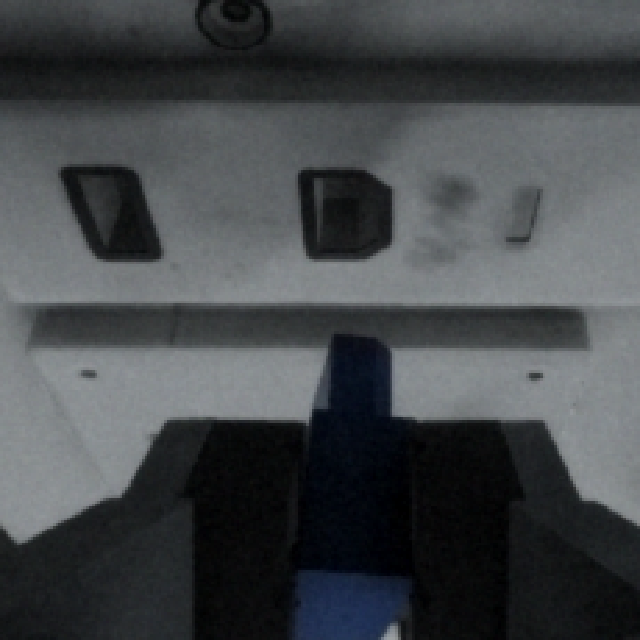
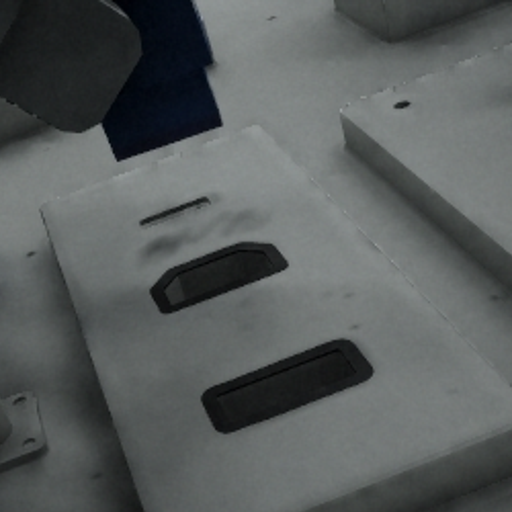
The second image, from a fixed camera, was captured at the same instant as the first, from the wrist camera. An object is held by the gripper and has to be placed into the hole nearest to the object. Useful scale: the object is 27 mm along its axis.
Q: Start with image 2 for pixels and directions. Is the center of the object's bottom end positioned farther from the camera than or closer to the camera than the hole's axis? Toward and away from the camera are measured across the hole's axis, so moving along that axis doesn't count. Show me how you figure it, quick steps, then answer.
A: Image 2: leading end at (168, 134), hole at (215, 273)
Image 1: leading end at (352, 373), hole at (346, 217)
Let g be the gap along the axis, d the offset away from image 2's camera, and s the offset to the right in image 2
s ≈ -0.6 mm
In image 2 it looks 23.5 mm out along the axis: 0.87 g + 0.5 d = 23.5
In image 1 it looks 1.7 mm across the axis (right is positive): 1.0 d - 0.07 s = 1.7
Solving: g = 26.1 mm, d = 1.7 mm
=> Farther
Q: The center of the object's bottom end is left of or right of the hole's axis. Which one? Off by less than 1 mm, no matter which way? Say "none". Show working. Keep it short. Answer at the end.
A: Leading end at (168, 134), hole at (215, 273)
Gap along the axis ≈ 26.1 mm
Pushed straight in, it lands at (210, 269)
Its miss has a component of 3.5 px left
Scale that way ≈ 5.83 px/mm
Offset = 3.5 / 5.83 = 0.6 mm
=> none
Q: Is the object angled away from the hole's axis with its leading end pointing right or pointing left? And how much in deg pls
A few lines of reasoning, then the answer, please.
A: Leading end at (168, 134)
20 mm back along its center line: (125, 19)
If it were straight, that would be at (132, 16)
The difference has a component of 7.6 px left
At about 6.61 px/mm, that's 7.6 / 6.61 = 1.1 mm
Its tail end leans asin(1.1 / 20) = 3° that way, so its leading end points right
=> Right, 3°
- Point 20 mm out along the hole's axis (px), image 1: (341, 333)
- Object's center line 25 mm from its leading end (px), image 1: (343, 590)
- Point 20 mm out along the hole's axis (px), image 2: (183, 170)
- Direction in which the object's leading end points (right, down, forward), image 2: [0.33, 0.80, 0.50]
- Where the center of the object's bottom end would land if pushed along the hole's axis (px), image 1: (357, 215)
